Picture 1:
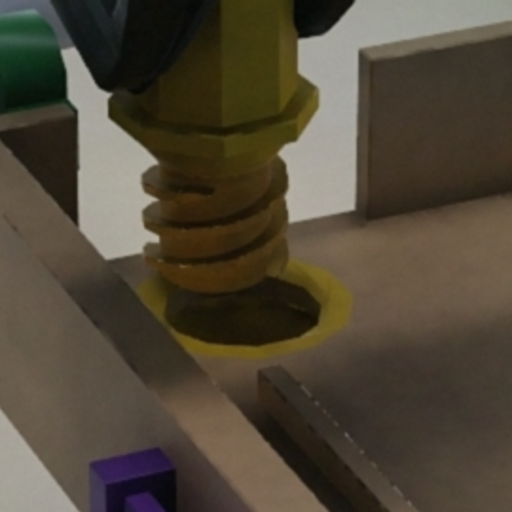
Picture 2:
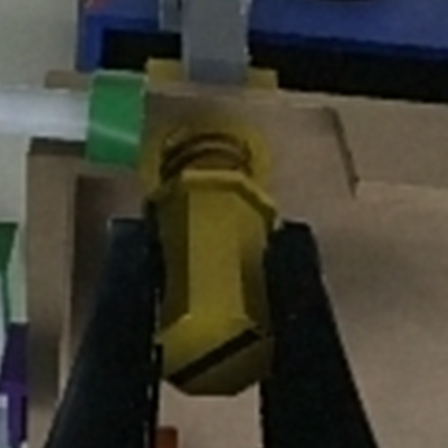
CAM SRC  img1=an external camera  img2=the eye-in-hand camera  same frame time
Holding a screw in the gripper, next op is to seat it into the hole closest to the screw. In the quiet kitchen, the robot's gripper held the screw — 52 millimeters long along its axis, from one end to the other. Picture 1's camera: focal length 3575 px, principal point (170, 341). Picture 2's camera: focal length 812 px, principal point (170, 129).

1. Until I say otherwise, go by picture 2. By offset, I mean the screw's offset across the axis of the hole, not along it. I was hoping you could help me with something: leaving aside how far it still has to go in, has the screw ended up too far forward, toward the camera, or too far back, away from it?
forward
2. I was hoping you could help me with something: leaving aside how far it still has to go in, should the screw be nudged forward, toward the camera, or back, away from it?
back
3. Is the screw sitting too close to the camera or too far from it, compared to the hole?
Too close
